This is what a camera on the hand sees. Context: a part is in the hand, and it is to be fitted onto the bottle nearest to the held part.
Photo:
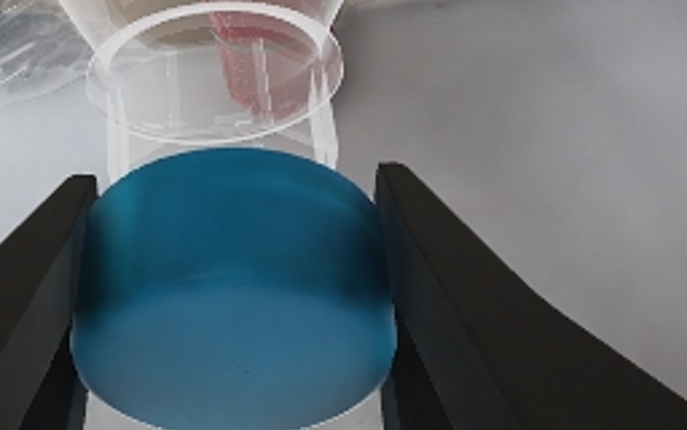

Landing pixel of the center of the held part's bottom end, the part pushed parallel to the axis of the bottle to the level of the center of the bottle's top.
(228, 182)
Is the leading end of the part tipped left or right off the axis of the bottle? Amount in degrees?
Right, 4°
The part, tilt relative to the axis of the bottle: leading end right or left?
Right
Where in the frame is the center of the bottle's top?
(224, 180)
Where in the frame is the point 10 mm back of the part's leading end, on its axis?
(233, 327)
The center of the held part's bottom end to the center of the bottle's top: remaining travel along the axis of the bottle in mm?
6.8 mm
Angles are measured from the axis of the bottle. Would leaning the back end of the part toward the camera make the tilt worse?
Yes
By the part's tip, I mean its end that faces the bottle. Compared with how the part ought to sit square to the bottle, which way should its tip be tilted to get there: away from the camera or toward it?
Toward it
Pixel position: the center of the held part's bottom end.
(233, 240)
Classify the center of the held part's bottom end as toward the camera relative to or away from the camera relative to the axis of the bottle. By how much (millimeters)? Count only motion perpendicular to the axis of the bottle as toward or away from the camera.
Away, 0.7 mm
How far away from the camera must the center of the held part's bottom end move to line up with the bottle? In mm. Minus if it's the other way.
-0.7
